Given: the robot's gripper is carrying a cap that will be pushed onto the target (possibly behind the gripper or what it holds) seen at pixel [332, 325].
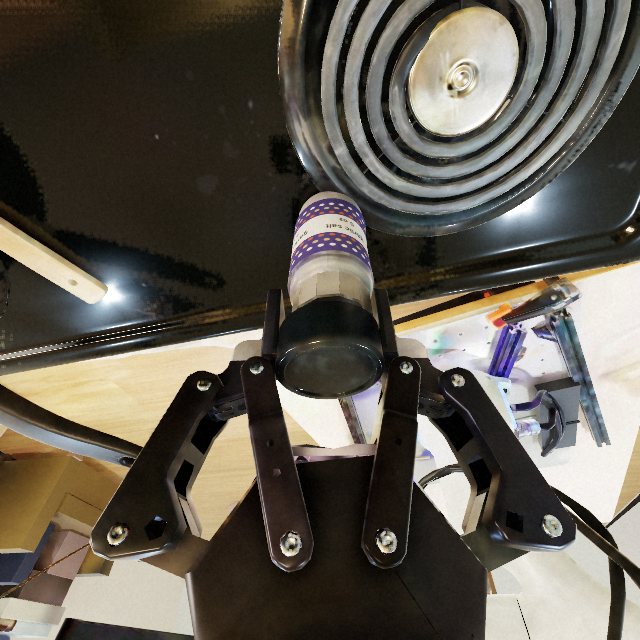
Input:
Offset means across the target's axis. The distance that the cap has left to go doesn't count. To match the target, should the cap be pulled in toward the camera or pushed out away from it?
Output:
Pushed out
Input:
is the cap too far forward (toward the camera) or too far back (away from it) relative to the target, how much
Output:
too far forward, 2.3 mm
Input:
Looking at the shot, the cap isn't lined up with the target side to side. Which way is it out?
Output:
Left
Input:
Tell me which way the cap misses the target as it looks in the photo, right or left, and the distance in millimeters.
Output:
Left, 1.5 millimeters
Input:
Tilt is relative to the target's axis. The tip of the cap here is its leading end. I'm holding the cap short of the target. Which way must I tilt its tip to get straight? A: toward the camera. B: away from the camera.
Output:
B
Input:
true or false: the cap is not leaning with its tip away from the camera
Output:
true
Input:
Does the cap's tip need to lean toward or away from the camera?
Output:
It needs to lean away from the camera.
